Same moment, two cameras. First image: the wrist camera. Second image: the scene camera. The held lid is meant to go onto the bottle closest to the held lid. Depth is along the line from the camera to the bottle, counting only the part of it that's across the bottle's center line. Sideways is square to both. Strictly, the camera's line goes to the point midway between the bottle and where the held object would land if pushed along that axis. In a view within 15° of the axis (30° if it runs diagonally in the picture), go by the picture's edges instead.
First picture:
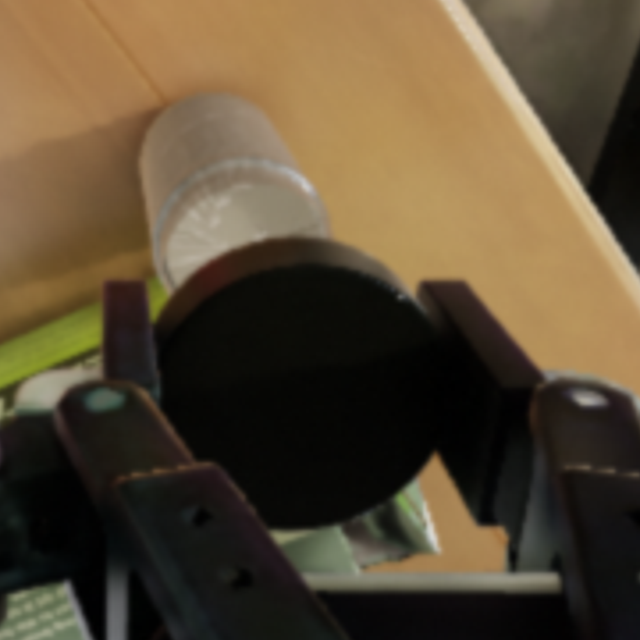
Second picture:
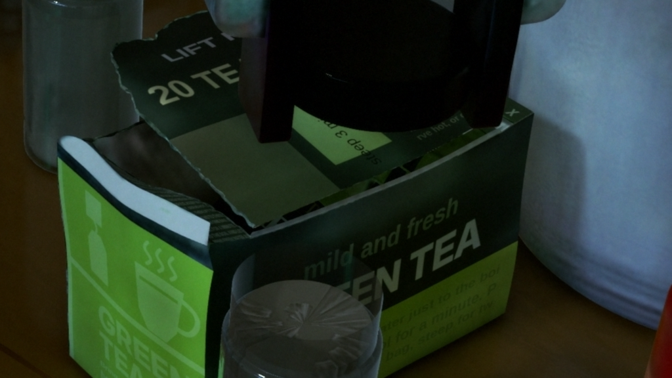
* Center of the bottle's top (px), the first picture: (243, 249)
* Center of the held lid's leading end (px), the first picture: (285, 369)
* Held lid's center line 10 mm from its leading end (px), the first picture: (297, 400)
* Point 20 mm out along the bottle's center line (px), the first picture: (255, 281)
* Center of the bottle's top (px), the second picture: (303, 324)
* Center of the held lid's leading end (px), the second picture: (370, 78)
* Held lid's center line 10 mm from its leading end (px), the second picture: (375, 40)
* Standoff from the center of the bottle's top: 83.9 mm
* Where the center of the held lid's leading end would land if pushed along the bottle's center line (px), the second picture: (334, 351)
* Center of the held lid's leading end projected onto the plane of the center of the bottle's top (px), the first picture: (223, 202)

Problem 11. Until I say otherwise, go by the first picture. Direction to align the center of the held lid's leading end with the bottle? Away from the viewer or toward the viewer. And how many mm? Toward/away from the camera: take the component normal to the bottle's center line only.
12.7 mm away

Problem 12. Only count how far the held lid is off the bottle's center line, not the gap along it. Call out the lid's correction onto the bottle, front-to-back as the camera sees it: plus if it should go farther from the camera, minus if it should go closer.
+12.7 mm
